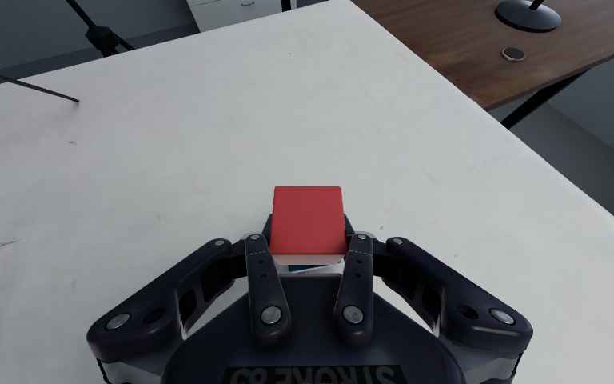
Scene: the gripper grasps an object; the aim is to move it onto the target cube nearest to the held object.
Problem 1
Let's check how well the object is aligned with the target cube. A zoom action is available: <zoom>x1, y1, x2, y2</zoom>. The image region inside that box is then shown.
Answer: <zoom>230, 190, 360, 320</zoom>
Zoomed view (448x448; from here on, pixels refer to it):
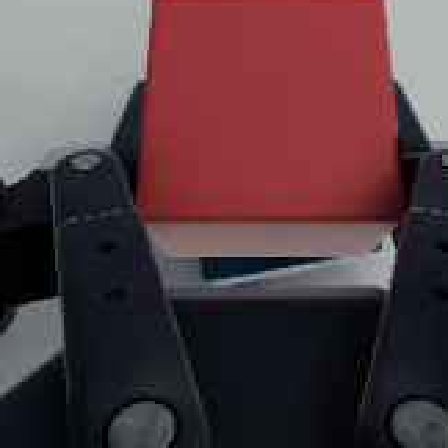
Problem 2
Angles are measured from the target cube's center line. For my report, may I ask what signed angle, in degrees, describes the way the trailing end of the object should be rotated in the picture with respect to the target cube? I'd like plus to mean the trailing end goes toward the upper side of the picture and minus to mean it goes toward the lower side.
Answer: -4°
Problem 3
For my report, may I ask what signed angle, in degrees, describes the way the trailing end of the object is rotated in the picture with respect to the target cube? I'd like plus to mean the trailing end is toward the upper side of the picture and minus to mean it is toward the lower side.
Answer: +4°
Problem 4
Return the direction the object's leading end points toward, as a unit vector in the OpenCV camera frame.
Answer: [-0.01, 0.48, 0.88]
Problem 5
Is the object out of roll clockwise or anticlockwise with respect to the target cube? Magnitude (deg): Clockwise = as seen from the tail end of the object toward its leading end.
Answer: 9 degrees clockwise
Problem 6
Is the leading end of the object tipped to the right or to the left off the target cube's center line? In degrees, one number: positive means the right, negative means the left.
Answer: -1
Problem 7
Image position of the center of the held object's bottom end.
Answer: (267, 158)
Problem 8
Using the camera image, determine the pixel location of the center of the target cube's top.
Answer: (278, 171)
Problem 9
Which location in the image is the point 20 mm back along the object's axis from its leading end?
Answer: (267, 135)
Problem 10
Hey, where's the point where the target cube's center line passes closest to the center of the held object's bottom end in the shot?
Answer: (278, 162)
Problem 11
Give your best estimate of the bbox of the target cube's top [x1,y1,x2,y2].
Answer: [180, 74, 384, 282]
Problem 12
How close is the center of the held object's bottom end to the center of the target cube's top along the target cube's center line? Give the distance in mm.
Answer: Hard to tell from nearly end-on: roughly 0 to 17 mm. A look from the side would help.
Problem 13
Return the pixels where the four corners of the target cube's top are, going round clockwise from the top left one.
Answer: (180, 100), (345, 74), (384, 250), (201, 282)
